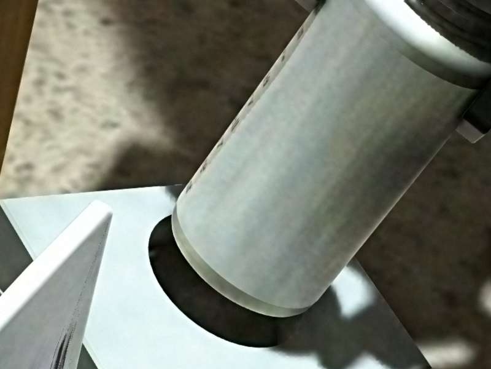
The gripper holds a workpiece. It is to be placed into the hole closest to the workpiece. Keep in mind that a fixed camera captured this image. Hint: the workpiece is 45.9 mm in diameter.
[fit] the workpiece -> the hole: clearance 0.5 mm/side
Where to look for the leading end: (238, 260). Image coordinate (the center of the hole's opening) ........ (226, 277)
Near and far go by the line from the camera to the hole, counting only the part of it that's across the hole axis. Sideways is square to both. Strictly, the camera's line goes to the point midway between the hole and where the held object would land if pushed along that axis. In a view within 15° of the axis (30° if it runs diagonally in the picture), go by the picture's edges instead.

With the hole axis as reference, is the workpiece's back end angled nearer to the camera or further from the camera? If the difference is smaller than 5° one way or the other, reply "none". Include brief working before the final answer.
If it were straight, the workpiece would be seen about 54° from end-on
It's seen about 61° from end-on
Its back end leans 61 - 54 = 7° further from the camera, so its leading end points nearer to the camera
Final answer: further

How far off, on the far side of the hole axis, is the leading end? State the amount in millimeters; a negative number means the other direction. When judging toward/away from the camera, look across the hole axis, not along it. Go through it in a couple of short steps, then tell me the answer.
Leading end at (238, 260), hole at (226, 277)
Gap along the axis ≈ 4.0 mm
Pushed straight in, it lands at (231, 270)
Its miss has a component of 8.6 px further from the camera
Scale that way ≈ 2.24 px/mm
Offset = 8.6 / 2.24 = 3.8 mm
Final answer: 3.8

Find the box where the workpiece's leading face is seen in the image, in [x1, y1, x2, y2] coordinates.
[168, 203, 306, 320]

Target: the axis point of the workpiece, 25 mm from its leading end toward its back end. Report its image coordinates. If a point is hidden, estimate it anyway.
(289, 193)

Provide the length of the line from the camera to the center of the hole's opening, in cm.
45.2 cm

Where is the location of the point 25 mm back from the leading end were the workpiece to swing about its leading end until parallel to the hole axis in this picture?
(286, 198)
